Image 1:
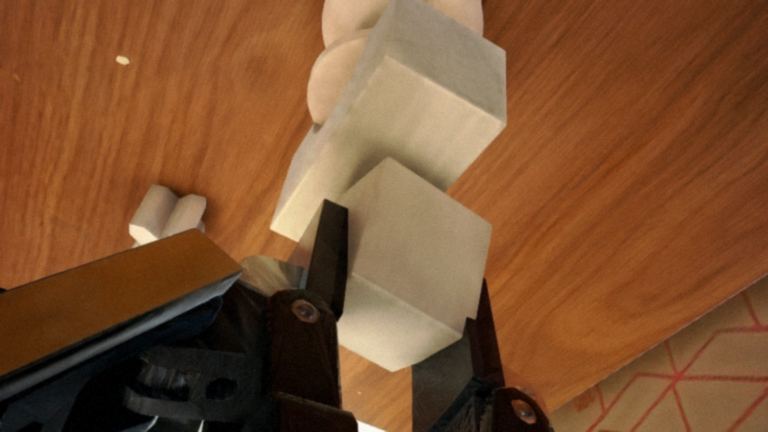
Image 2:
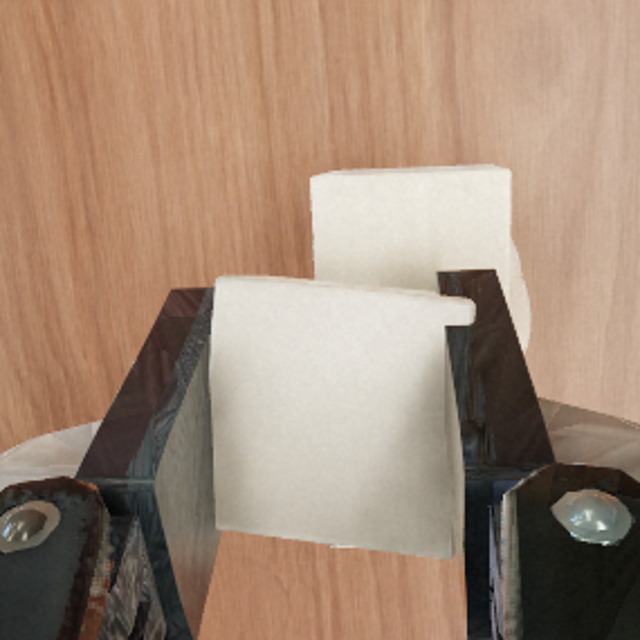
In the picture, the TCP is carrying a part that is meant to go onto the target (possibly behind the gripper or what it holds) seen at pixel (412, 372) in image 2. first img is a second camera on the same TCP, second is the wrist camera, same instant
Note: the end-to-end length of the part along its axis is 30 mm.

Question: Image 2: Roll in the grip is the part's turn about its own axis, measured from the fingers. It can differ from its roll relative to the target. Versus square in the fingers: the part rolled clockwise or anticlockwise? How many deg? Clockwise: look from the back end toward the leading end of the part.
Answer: clockwise, 8.3°
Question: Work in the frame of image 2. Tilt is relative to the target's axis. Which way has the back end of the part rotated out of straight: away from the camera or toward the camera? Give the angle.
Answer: Toward the camera, 10.5°
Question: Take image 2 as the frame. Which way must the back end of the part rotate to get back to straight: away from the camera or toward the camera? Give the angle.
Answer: Away from the camera, 10.5°
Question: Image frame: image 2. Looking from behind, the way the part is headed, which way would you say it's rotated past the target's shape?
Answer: Clockwise.
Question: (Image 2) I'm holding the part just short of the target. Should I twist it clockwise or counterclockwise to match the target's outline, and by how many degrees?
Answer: Counterclockwise, 6.7 degrees.
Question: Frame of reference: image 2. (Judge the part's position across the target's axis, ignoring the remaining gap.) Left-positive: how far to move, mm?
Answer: -8.9 mm
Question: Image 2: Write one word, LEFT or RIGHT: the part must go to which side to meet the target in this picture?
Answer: RIGHT
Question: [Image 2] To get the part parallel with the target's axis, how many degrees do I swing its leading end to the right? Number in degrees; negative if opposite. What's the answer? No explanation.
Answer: 0.1
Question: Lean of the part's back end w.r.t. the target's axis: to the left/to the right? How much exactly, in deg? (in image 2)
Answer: right, 0.1°
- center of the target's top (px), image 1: (375, 183)
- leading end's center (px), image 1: (405, 215)
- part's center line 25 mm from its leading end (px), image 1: (377, 309)
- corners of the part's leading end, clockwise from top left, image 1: (323, 207), (389, 153), (494, 223), (418, 265)
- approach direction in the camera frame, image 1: [0.14, -0.70, 0.70]
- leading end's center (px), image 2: (351, 378)
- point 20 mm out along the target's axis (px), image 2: (412, 419)
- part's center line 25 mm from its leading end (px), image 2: (339, 407)
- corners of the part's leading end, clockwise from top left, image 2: (265, 275), (458, 293), (439, 484), (248, 460)
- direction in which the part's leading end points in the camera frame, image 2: [0.12, -0.02, 0.99]
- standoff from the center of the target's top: 4.6 mm
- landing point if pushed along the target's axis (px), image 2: (354, 369)
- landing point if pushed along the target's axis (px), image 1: (407, 201)
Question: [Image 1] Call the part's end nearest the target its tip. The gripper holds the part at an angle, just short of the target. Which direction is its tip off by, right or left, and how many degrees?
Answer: Right, 5.4 degrees
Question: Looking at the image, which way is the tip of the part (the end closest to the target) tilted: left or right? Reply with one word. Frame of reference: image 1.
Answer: right
